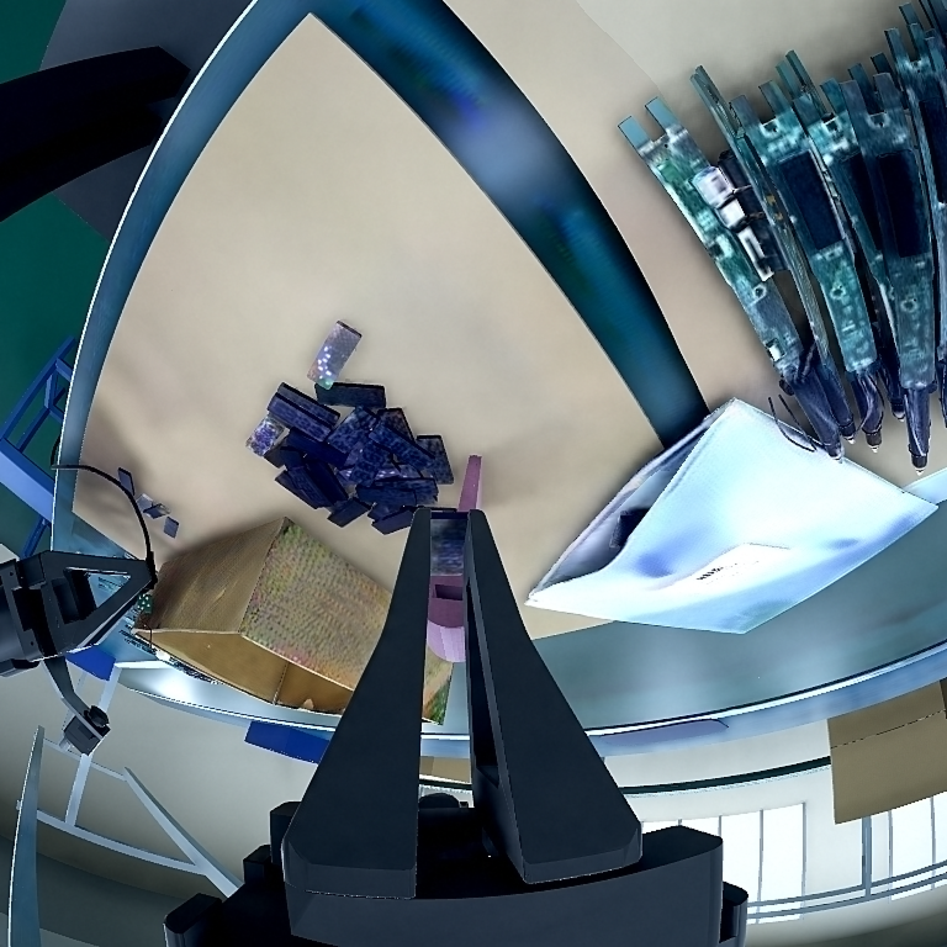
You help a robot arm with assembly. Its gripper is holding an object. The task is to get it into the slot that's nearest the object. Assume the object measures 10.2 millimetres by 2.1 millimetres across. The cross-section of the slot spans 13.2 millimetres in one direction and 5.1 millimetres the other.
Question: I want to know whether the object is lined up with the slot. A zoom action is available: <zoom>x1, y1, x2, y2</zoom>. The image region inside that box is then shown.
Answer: <zoom>360, 510, 540, 690</zoom>
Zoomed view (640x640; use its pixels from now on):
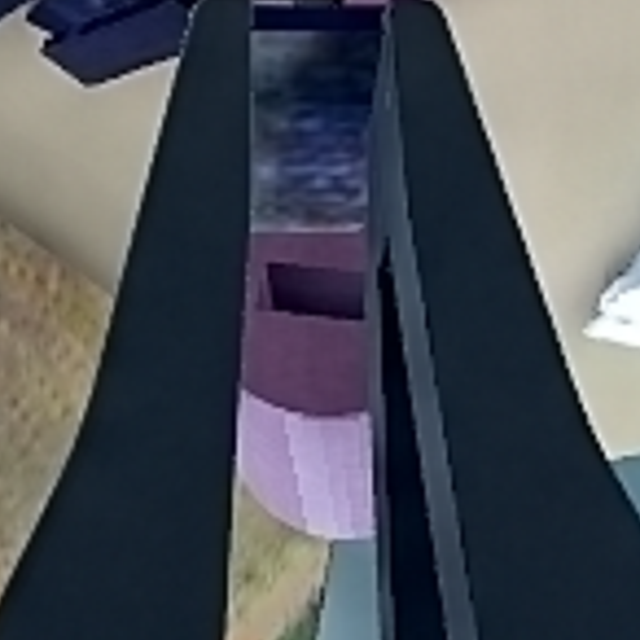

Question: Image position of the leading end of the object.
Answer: [298, 220]

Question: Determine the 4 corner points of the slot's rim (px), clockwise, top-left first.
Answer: [264, 261], [404, 276], [397, 325], [255, 309]

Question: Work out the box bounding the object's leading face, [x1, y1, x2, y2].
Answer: [233, 208, 363, 233]

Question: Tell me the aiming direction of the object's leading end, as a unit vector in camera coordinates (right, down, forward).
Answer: [-0.10, 0.65, 0.75]

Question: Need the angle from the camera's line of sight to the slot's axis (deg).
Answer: 26.5 degrees

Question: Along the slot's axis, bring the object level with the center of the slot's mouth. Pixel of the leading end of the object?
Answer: [314, 337]

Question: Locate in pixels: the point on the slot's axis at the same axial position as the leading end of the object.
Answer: [316, 171]

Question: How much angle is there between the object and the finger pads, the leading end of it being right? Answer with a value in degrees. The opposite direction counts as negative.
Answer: 0.5

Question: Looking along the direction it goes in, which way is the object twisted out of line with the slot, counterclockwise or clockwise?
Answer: It's twisted 11.6° counterclockwise out of line.

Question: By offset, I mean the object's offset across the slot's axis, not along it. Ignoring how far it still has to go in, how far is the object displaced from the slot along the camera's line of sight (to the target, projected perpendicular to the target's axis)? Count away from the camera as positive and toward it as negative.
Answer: -4.3 mm

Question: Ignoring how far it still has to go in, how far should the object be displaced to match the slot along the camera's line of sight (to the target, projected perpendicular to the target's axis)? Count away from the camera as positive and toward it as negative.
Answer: +4.3 mm

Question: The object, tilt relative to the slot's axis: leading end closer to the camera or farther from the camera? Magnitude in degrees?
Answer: farther, 0.9 degrees

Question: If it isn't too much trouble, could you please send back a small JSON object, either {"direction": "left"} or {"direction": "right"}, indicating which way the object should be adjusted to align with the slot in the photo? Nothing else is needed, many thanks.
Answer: {"direction": "right"}

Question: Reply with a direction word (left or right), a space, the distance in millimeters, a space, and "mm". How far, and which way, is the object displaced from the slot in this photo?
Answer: left 1.9 mm

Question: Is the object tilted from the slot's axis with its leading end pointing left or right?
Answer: left

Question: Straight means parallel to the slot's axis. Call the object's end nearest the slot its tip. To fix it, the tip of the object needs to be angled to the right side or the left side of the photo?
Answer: It needs to be angled to the right side.

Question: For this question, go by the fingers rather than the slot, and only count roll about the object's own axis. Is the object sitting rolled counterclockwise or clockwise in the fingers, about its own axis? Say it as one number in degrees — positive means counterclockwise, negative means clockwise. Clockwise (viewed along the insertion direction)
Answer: 1.8
